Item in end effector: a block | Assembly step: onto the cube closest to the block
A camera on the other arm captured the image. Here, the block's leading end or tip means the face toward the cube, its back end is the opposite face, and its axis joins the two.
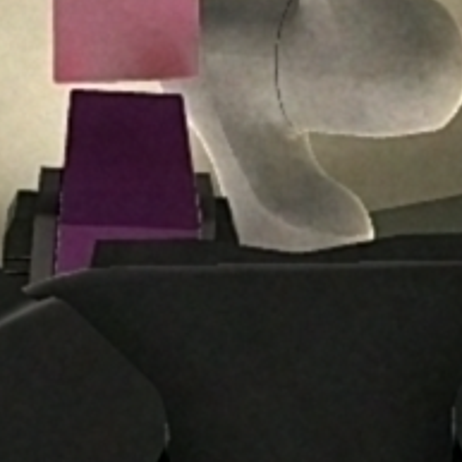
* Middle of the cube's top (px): [125, 71]
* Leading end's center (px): [128, 150]
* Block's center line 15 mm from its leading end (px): [123, 204]
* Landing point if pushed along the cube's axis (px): [126, 71]
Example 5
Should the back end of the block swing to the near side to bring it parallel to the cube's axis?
Yes
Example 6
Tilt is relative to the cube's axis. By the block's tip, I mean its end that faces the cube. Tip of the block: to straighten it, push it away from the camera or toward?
Away
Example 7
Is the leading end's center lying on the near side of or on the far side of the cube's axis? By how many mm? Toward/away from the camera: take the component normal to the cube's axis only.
Can't tell exactly from this view: probably between 6.0 mm to the near side and 10.0 mm to the far side. I'd look again from closer, or from another side.
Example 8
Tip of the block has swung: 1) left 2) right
2
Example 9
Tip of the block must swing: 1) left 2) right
1
